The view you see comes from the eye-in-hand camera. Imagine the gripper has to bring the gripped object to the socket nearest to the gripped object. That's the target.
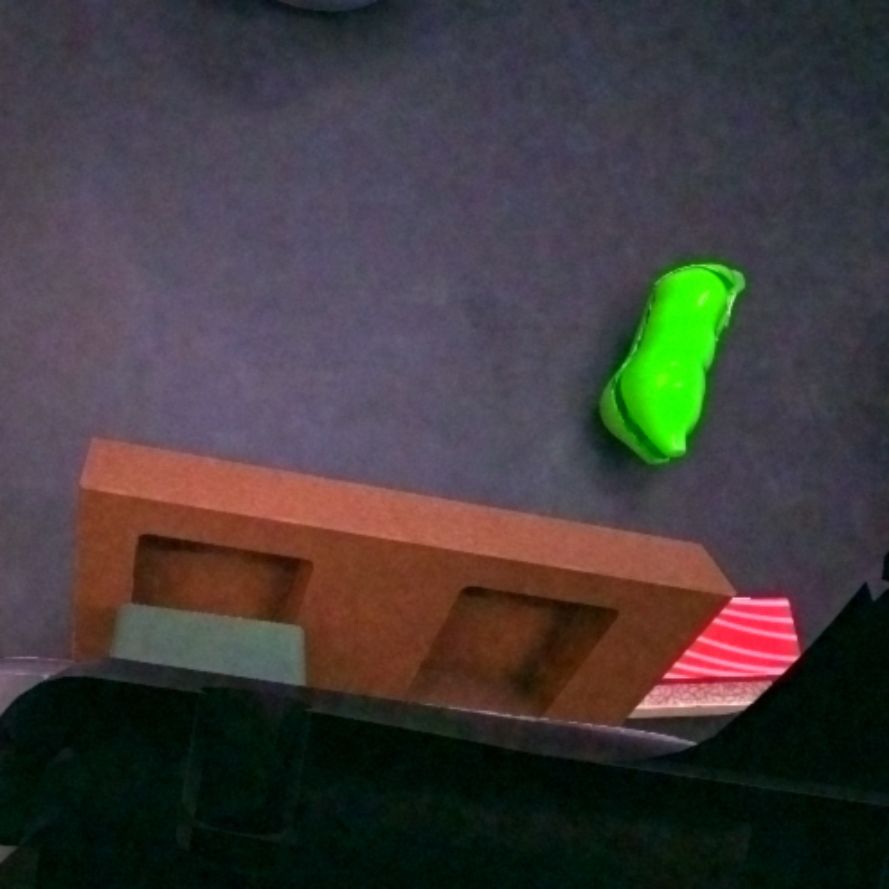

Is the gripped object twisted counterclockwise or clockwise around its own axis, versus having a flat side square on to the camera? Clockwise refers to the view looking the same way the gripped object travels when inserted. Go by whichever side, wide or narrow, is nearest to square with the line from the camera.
clockwise

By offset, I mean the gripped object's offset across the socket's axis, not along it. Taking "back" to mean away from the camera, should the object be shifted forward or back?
forward

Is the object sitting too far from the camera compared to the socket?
Yes

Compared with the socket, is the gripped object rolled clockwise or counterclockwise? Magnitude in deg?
counterclockwise, 2°

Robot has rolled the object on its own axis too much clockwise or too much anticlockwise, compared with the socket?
anticlockwise

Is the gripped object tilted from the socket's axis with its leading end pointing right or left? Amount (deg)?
right, 1°

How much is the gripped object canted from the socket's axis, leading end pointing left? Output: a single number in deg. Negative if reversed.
-1

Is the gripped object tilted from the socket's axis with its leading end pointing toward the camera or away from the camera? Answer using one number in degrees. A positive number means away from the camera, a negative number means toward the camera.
-6

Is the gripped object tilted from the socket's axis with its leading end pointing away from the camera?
no

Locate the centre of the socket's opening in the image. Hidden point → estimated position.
[212, 614]

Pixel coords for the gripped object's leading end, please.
[202, 671]

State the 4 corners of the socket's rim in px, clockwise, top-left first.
[137, 532], [316, 560], [275, 682], [122, 661]

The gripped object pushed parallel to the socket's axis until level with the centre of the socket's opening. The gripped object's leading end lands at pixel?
[204, 620]
